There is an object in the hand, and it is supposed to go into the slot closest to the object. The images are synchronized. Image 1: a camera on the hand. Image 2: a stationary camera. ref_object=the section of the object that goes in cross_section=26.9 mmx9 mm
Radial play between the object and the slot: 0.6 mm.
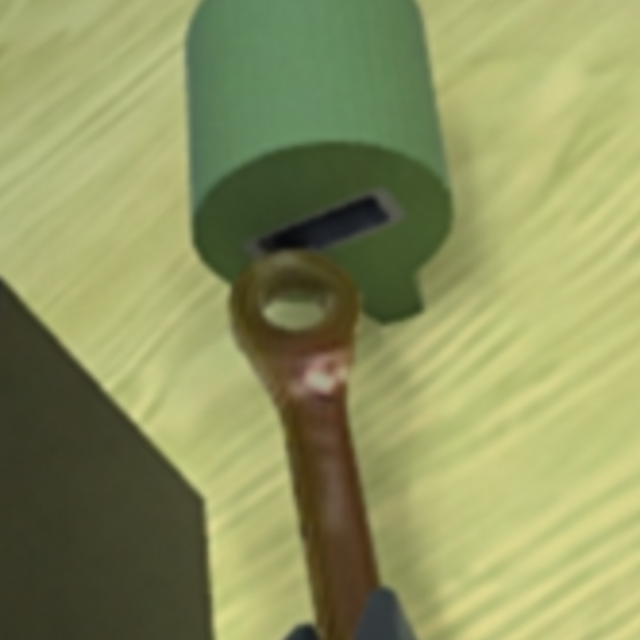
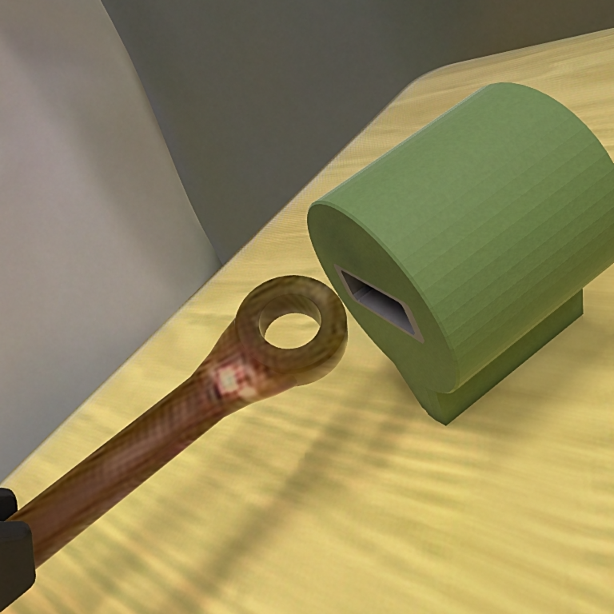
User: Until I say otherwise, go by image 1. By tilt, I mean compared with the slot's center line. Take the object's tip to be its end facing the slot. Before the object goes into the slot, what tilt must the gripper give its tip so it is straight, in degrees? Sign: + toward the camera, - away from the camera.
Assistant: +3°

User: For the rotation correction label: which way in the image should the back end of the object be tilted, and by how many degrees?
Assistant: Left, 5°

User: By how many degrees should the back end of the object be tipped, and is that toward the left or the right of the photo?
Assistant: 5°, toward the left.

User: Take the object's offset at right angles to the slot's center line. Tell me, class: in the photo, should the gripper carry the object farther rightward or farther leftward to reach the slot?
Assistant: It should carry it farther rightward.

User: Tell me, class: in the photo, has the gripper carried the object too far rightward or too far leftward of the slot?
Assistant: It has carried it too far leftward.

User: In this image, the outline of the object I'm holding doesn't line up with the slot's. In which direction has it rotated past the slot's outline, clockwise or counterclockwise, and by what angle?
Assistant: Clockwise, 31°.
